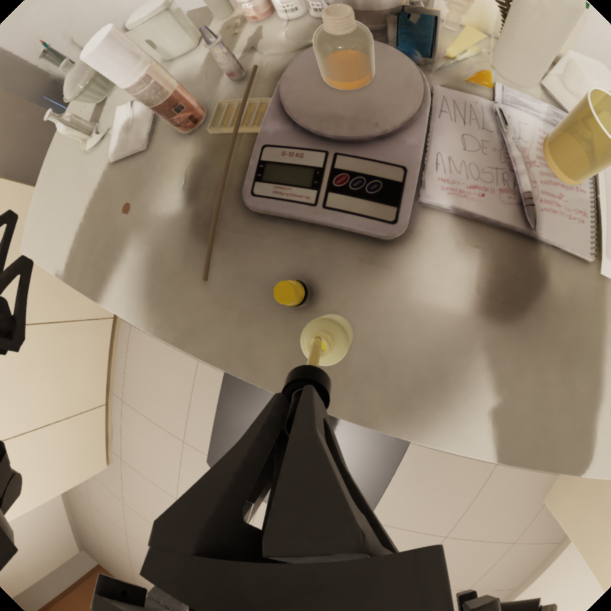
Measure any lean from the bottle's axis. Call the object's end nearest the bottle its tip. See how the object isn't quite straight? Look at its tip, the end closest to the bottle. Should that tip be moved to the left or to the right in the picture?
Right
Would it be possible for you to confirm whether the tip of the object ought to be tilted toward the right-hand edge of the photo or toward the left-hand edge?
It ought to be tilted toward the right-hand edge.
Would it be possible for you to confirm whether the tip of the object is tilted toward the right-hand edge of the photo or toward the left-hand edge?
It is tilted toward the left-hand edge.
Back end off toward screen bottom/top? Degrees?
Toward screen bottom, 15°
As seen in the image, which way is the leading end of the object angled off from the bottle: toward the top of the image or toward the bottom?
top
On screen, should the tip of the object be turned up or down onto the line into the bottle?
down
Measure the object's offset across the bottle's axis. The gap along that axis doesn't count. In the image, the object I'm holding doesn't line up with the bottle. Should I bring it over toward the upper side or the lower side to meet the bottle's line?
lower
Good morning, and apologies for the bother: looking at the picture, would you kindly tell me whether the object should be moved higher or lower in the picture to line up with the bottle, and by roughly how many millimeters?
Lower, by 7 mm
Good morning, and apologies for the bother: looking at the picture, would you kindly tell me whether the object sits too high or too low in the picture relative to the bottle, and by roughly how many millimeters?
Too high, by 7 mm
